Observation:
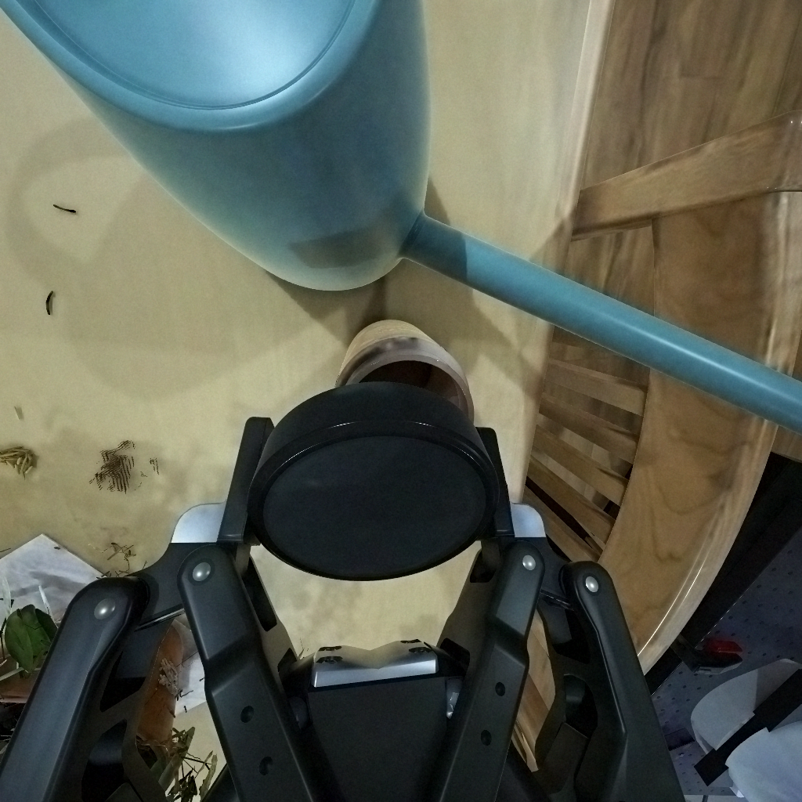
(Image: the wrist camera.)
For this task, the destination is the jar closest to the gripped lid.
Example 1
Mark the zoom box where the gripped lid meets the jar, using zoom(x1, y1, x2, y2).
zoom(210, 250, 600, 640)
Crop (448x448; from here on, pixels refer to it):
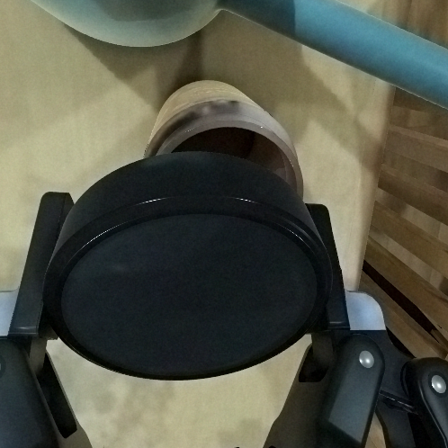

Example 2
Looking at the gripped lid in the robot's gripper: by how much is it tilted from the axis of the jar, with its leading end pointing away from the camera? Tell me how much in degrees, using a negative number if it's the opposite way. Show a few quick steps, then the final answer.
Leading end at (191, 258)
10 mm back along its center line: (192, 285)
If it were straight, that would be at (192, 279)
The difference has a component of 7.2 px away from the camera
At about 3.05 px/mm, that's 7.2 / 3.05 = 2.4 mm
Its tail end leans asin(2.4 / 10) = 14° that way, so its leading end points towards the camera
Final answer: -14

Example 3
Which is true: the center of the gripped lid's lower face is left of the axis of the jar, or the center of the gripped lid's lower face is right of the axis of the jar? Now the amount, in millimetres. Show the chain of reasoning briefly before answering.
Leading end at (191, 258), jar at (226, 198)
Gap along the axis ≈ 42.8 mm
Pushed straight on, it lands at (189, 199)
Its miss has a component of 37.0 px left
Scale that way ≈ 2.41 px/mm
Offset = 37.0 / 2.41 = 15.4 mm
Final answer: left, 15.4 mm
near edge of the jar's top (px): (215, 119)
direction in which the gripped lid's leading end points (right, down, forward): [-0.10, -0.55, 0.83]
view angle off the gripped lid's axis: 47°
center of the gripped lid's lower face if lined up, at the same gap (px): (242, 255)
